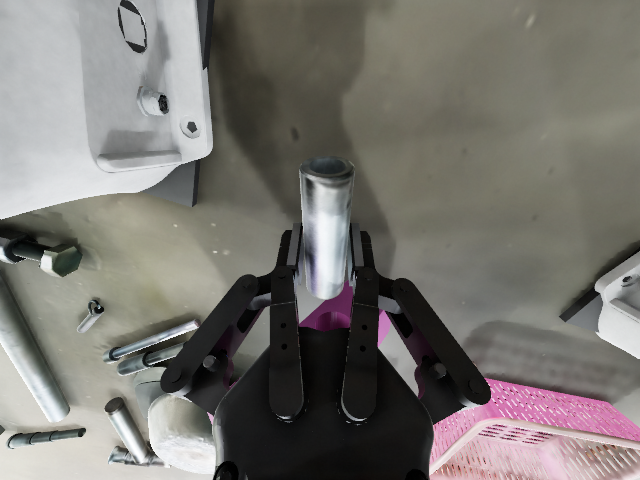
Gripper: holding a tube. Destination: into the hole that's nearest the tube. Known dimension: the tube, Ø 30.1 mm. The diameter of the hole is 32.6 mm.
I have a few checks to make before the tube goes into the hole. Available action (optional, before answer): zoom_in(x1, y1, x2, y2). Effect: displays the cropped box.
zoom_in(130, 70, 430, 370)
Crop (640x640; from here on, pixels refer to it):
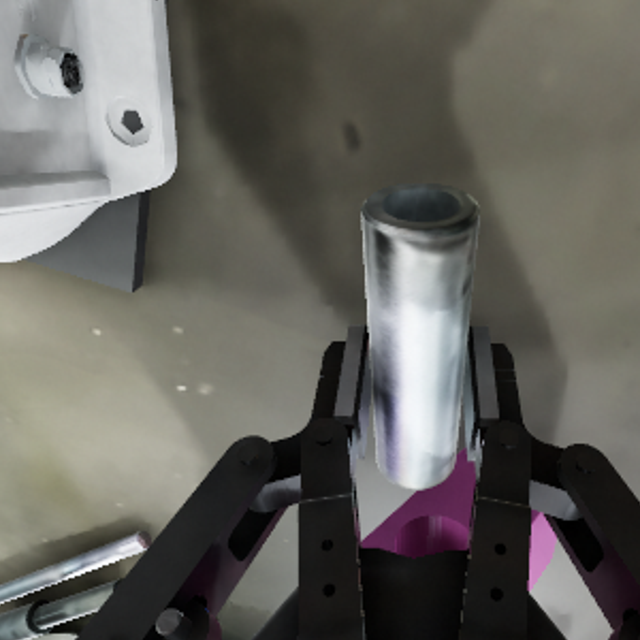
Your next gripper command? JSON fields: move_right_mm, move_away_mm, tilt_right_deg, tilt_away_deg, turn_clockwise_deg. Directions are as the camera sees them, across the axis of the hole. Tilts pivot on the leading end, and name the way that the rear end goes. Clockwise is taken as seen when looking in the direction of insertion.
{"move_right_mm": 8.9, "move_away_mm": -11.5, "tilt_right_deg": 0, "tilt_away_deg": 12, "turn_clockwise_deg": 0}
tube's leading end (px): x=415, y=458
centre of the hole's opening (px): x=435, y=546
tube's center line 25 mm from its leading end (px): x=416, y=413
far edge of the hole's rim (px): x=435, y=515
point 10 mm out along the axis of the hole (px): x=436, y=528
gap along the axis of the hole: 3.43 cm
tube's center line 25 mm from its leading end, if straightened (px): x=417, y=403
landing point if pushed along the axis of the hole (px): x=414, y=522
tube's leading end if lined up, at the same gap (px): x=439, y=479
